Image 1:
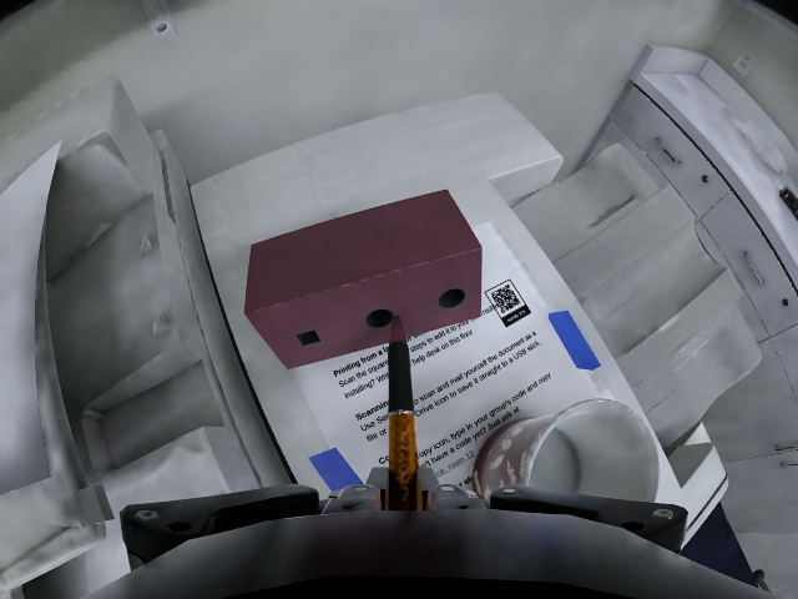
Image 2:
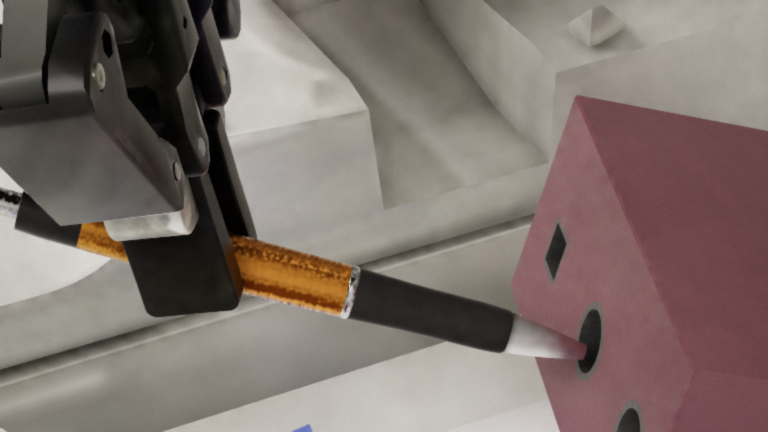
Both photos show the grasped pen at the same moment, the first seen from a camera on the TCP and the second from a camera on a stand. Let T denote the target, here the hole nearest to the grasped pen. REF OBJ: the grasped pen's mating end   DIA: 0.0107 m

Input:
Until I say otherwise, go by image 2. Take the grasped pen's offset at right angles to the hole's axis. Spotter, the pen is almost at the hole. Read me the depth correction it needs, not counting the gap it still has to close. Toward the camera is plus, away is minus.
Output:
-9 mm
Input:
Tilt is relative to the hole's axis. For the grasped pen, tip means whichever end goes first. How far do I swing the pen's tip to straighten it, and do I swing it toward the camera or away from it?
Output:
8.9°, away from the camera
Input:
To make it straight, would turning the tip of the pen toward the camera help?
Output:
No
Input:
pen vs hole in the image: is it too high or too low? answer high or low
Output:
low
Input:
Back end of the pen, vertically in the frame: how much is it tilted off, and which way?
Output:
5.2°, up
